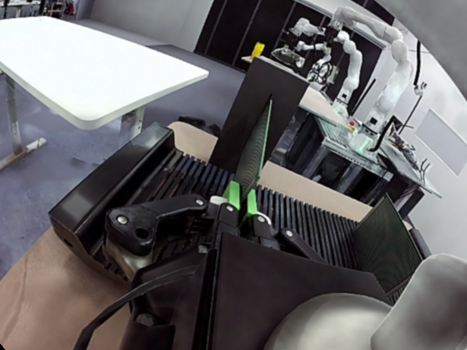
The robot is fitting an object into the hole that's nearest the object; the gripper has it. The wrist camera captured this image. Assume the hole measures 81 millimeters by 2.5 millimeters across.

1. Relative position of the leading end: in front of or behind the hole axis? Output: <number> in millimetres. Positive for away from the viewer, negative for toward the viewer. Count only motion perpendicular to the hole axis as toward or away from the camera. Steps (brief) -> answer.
Leading end at (256, 127), hole at (257, 122)
Gap along the axis ≈ 11.4 mm
Pushed straight in, it lands at (256, 124)
Its miss has a component of 1.5 px away from the viewer
Scale that way ≈ 0.77 px/mm
Offset = 1.5 / 0.77 = 1.9 mm
Answer: 1.9
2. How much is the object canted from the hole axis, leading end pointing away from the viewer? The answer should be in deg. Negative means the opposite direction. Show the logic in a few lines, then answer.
Leading end at (256, 127)
50 mm back along its center line: (249, 153)
If it were straight, that would be at (252, 146)
The difference has a component of 7.6 px away from the viewer
At about 0.91 px/mm, that's 7.6 / 0.91 = 8.4 mm
Its back end leans asin(8.4 / 50) = 10° that way, so its leading end points toward the viewer
Answer: -10
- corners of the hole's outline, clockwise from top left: (270, 93), (272, 94), (244, 149), (243, 148)
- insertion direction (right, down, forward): [0.14, -0.41, 0.90]
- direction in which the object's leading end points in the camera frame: [0.18, -0.55, 0.82]
